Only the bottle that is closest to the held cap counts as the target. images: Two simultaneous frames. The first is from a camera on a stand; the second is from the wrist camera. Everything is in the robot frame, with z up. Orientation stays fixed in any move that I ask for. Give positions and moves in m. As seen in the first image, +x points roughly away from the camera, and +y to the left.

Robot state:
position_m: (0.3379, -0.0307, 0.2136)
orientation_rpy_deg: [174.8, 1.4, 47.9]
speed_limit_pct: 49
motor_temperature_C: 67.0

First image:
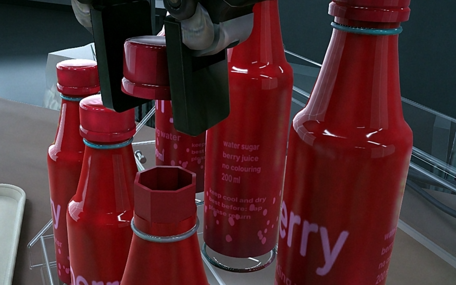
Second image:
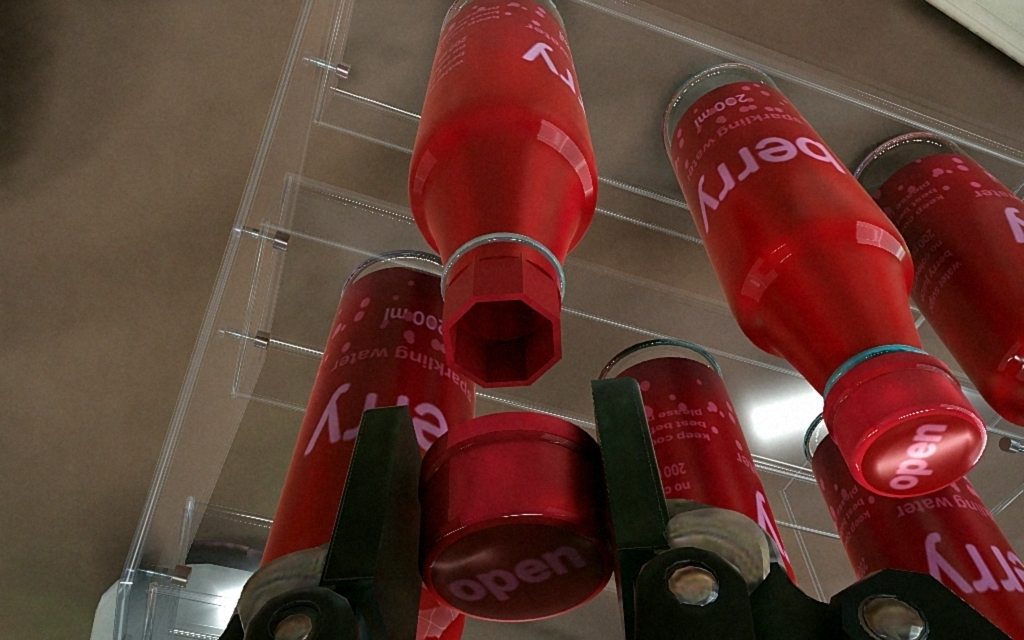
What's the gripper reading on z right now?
0.2136 m
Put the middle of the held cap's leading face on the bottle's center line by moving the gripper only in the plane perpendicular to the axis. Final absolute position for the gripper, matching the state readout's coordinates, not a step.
(0.3363, -0.0316, 0.2136)
